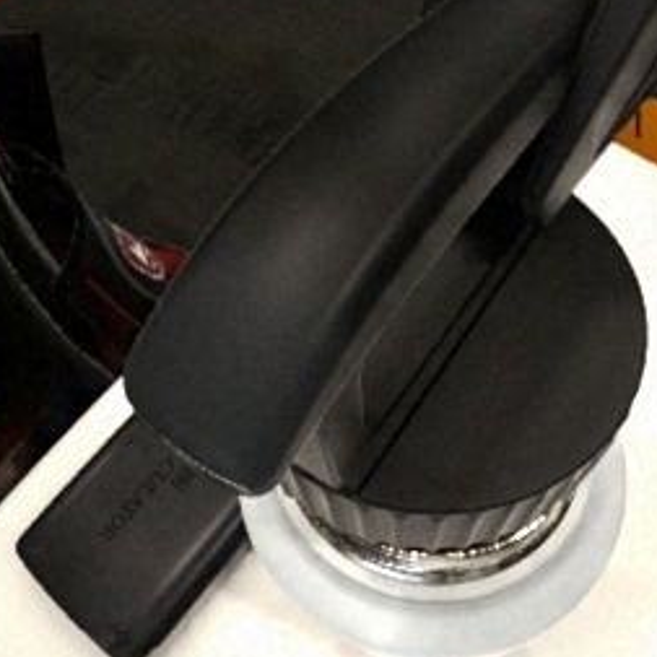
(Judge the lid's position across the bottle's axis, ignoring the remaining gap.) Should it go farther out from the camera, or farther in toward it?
Farther in toward the camera, 4.4 mm.
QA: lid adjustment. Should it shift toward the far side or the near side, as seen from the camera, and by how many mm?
Near side, 4.4 mm
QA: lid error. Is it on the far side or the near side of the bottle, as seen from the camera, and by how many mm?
Far side, 4.4 mm
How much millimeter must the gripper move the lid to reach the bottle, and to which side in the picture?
1.7 mm to the right
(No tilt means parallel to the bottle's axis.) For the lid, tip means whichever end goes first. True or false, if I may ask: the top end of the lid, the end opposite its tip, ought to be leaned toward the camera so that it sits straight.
True
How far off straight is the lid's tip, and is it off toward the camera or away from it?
3°, toward the camera
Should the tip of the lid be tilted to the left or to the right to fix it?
The tip should be tilted to the right.
